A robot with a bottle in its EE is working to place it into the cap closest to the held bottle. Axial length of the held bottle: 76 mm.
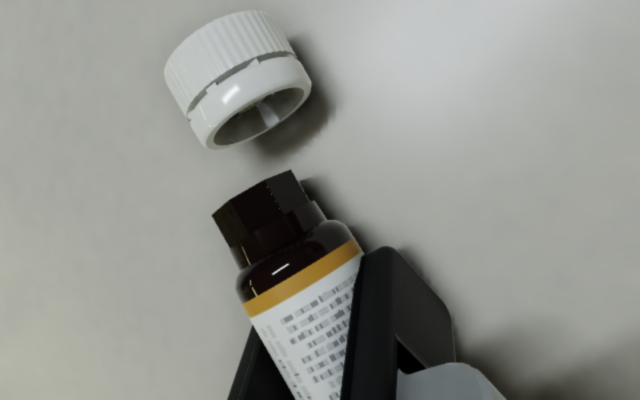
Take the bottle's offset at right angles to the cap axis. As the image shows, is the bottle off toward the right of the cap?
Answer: No
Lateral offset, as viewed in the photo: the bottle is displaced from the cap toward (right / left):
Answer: Left
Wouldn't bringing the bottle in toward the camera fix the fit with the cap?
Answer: Yes
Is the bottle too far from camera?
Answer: Yes
